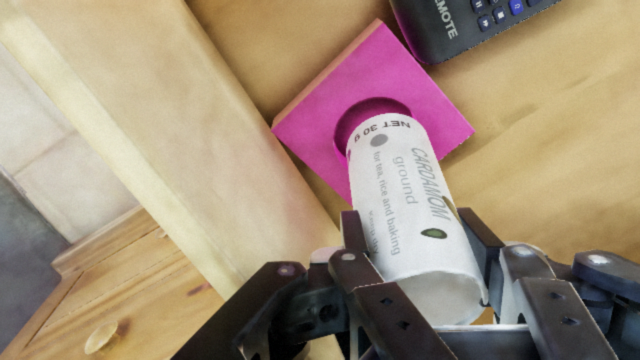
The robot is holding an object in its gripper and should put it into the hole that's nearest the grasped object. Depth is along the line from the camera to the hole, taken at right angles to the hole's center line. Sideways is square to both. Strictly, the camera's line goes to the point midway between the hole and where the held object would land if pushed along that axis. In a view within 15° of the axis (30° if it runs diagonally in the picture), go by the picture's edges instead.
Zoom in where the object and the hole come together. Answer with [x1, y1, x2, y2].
[190, 10, 540, 360]
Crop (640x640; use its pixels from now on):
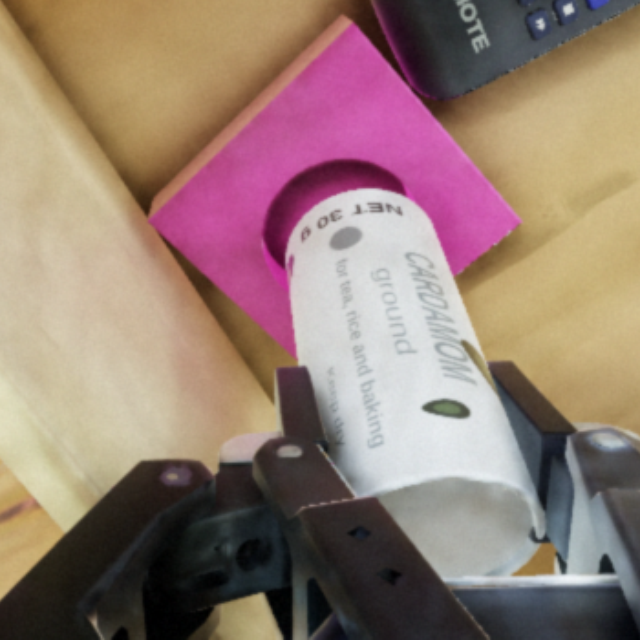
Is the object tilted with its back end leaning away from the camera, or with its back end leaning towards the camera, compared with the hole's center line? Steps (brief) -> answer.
Leading end at [359, 251]
50 mm back along its center line: [393, 386]
If it were straight, that would be at [396, 339]
The difference has a component of 47.1 px away from the camera
At about 4.04 px/mm, that's 47.1 / 4.04 = 11.7 mm
Its back end leans asin(11.7 / 50) = 14° that way, so its leading end points towards the camera
=> away
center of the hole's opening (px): [341, 236]
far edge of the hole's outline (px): [367, 302]
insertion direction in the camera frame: [-0.01, -0.44, 0.90]
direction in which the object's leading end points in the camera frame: [-0.03, -0.64, 0.76]
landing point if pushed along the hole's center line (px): [352, 234]
